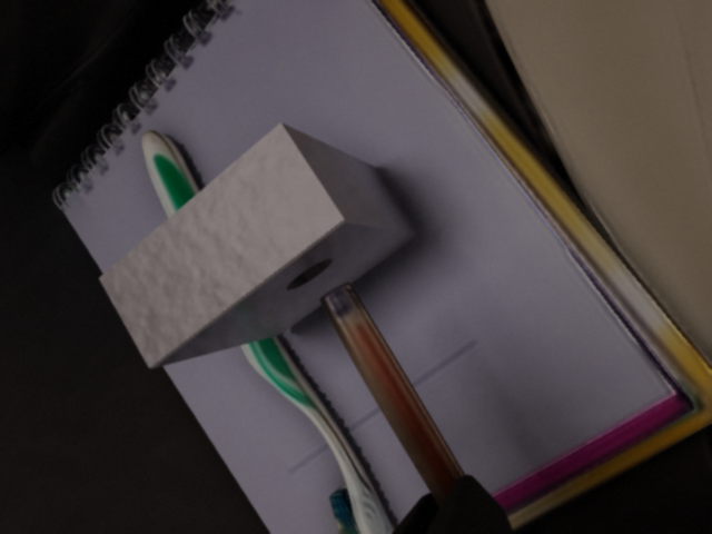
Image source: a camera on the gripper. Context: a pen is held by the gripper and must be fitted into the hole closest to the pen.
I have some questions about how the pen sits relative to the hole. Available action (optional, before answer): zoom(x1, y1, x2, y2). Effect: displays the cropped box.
zoom(230, 210, 450, 430)
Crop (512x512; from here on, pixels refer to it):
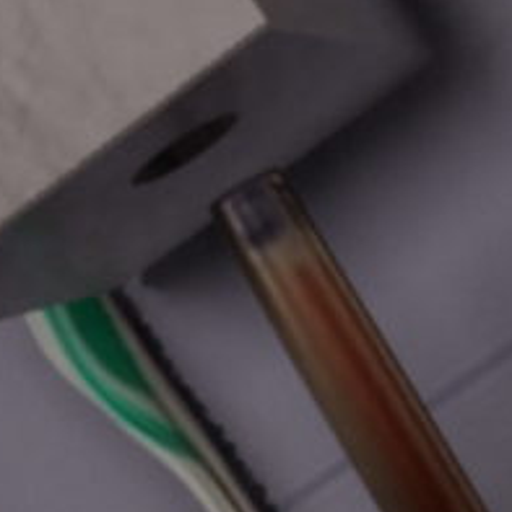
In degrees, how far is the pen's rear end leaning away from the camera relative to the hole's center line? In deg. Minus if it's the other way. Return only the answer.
-1
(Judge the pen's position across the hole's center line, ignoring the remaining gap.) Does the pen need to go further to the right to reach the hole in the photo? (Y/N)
N
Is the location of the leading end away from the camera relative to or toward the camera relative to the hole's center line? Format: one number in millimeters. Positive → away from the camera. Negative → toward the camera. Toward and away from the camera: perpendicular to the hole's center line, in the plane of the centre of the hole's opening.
-2
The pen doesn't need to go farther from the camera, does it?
Yes, it does.
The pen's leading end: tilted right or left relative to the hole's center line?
Right
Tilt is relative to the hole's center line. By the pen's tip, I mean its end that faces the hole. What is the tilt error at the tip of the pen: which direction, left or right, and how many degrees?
Right, 2°
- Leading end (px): [243, 188]
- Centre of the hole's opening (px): [185, 149]
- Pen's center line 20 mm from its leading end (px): [334, 342]
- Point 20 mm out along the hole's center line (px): [278, 296]
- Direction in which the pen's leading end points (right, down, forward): [-0.51, -0.84, 0.20]
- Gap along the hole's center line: 8 mm
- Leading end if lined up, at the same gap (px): [221, 206]
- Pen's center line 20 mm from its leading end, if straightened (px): [340, 339]
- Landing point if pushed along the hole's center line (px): [206, 131]
